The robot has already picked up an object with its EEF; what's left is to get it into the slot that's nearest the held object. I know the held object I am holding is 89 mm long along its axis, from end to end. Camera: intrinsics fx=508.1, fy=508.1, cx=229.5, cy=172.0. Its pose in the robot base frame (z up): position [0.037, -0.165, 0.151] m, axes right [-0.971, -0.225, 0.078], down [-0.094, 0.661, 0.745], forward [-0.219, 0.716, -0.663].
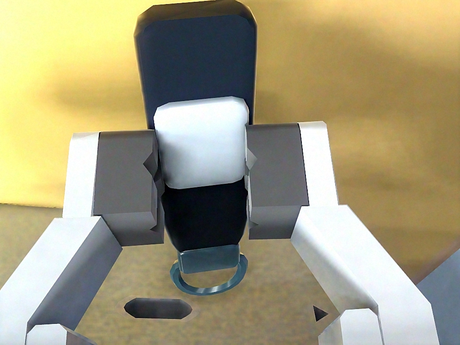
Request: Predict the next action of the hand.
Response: Tilt the object's tail end 12 degrees right and 4 degrees farther from the camera, pivoting on its leading end. Move the object 1.3 cm left and 0.2 cm farther from the camera. Then slide it straight in.
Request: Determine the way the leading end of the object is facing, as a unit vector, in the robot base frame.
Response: [-0.23, 0.97, 0.00]
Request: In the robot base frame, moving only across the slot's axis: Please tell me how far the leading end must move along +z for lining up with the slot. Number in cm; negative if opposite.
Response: -0.6
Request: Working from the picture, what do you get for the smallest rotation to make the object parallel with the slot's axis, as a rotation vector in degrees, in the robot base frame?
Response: [0, 0, -13]
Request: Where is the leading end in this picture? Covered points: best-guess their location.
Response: (210, 292)
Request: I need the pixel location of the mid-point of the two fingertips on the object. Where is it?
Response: (201, 135)
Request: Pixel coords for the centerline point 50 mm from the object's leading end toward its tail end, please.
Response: (204, 177)
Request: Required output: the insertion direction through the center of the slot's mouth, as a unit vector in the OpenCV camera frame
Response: [-0.23, 0.66, 0.72]
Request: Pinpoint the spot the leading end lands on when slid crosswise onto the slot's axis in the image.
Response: (168, 272)
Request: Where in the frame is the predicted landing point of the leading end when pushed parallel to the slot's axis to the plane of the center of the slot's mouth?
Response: (196, 326)
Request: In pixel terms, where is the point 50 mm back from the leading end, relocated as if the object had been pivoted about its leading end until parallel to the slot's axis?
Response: (256, 178)
